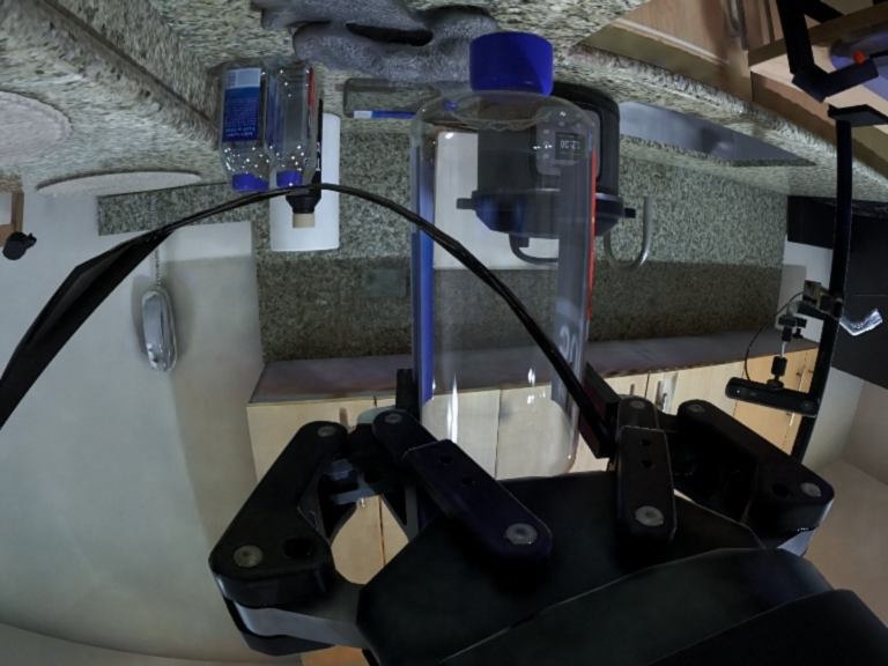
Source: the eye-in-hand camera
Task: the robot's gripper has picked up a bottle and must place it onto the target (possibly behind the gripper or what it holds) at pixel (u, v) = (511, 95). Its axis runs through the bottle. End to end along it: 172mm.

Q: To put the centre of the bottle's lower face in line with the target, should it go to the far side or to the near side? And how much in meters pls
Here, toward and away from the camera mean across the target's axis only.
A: far side, 0.006 m
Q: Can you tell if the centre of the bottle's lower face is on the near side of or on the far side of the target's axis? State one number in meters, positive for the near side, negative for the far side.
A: 0.006
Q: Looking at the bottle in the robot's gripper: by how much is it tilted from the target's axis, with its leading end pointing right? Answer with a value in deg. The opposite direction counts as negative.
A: -1
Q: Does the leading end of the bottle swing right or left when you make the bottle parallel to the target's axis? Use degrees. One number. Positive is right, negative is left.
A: 1
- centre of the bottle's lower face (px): x=500, y=107
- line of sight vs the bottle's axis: 75 degrees
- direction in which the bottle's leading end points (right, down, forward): [0.00, -0.97, -0.25]
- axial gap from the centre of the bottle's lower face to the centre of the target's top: 0.006 m
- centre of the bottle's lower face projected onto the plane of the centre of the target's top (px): x=500, y=91
